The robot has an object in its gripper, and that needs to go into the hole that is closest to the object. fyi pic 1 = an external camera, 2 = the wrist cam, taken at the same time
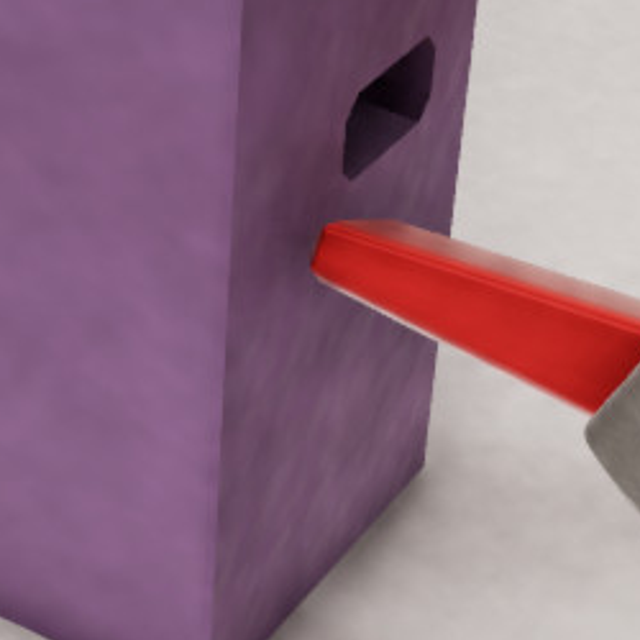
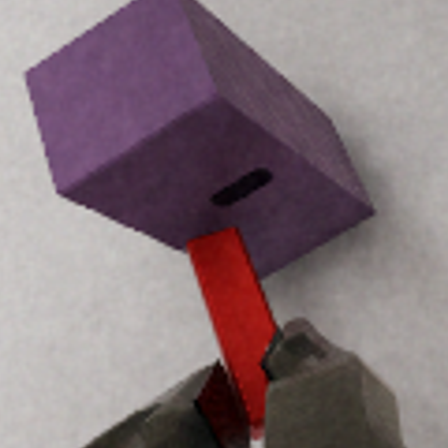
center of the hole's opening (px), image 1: (389, 108)
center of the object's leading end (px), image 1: (340, 242)
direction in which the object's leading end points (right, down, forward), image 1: [-0.88, -0.36, 0.30]
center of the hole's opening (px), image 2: (242, 188)
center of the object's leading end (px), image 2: (210, 234)
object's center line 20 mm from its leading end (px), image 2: (241, 320)
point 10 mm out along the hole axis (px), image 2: (258, 229)
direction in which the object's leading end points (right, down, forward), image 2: [-0.33, -0.76, 0.56]
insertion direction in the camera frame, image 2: [-0.34, -0.75, 0.57]
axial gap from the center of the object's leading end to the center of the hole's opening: 3.1 mm
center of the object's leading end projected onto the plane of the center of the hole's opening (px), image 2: (206, 221)
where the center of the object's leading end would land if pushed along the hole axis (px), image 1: (305, 228)
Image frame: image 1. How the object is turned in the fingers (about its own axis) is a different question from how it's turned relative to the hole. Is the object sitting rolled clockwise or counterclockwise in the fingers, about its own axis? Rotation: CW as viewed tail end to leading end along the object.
clockwise
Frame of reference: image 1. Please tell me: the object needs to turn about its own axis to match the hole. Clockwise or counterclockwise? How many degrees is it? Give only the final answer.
29 deg counterclockwise
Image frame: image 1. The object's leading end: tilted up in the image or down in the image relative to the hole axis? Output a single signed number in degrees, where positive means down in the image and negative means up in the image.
-1
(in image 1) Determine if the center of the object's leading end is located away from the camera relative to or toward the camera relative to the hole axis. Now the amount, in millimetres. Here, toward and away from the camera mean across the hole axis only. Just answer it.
6.7 mm toward
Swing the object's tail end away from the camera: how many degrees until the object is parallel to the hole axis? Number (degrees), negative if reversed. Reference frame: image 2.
0
